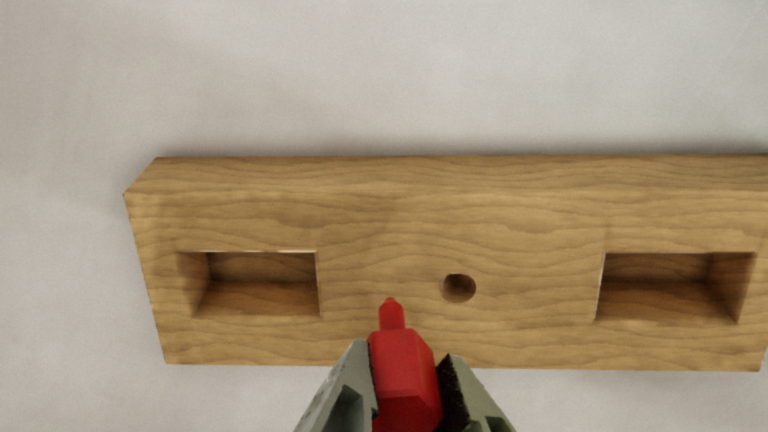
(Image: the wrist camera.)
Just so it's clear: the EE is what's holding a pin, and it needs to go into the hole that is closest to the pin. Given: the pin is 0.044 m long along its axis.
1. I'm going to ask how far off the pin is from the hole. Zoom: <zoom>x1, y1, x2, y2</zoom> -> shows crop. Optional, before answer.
<zoom>250, 180, 500, 430</zoom>
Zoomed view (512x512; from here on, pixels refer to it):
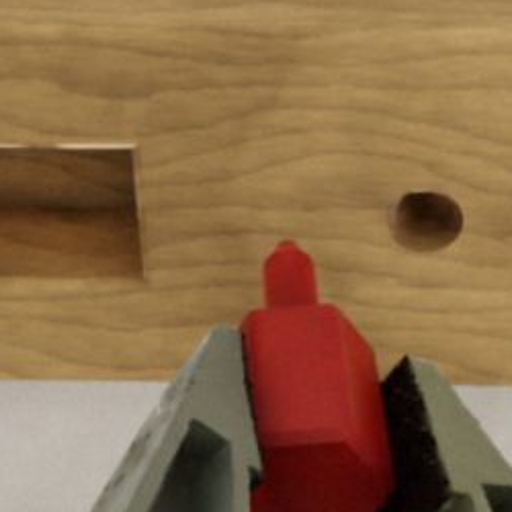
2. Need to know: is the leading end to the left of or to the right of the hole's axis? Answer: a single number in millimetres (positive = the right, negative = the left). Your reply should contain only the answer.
-19
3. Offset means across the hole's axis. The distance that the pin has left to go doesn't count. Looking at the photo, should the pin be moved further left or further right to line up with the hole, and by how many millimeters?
Further right, 19 mm
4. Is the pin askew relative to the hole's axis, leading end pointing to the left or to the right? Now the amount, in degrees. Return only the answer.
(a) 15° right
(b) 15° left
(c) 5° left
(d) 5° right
c
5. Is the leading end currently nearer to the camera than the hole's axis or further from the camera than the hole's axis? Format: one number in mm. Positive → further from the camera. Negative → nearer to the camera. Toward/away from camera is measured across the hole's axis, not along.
-6
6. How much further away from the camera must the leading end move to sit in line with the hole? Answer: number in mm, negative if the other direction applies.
6
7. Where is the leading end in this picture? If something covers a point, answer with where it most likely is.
(287, 248)
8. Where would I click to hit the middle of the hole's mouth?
(424, 221)
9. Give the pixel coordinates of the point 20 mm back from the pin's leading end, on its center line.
(295, 346)
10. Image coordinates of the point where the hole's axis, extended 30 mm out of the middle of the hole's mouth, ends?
(436, 361)
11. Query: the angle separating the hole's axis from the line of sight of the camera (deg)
35
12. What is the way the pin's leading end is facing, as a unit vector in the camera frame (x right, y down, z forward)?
[-0.04, -0.47, 0.88]
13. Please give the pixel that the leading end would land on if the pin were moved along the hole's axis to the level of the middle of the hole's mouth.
(291, 188)
